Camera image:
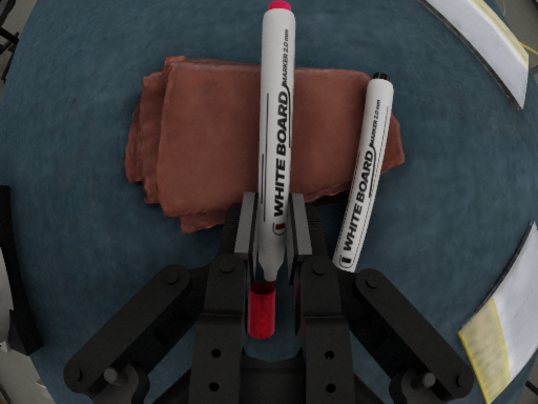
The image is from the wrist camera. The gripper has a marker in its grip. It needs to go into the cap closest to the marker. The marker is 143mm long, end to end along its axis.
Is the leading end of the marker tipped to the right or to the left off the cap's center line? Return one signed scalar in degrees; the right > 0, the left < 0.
0
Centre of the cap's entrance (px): (262, 288)
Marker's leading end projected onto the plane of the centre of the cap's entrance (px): (269, 291)
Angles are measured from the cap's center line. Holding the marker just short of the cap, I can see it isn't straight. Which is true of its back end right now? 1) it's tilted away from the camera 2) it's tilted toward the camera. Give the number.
2
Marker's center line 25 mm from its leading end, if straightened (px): (271, 243)
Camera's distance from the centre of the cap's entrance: 13.6 cm
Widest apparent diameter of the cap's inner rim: 23 px
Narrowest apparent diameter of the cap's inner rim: 11 px
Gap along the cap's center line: 3.0 mm
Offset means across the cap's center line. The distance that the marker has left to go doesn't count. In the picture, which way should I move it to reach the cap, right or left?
left
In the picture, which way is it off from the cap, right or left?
right
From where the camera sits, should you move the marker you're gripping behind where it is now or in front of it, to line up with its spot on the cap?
Behind
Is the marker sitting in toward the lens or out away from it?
in
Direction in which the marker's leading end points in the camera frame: [-0.03, 0.96, 0.27]
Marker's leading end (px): (269, 287)
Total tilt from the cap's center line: 7 degrees
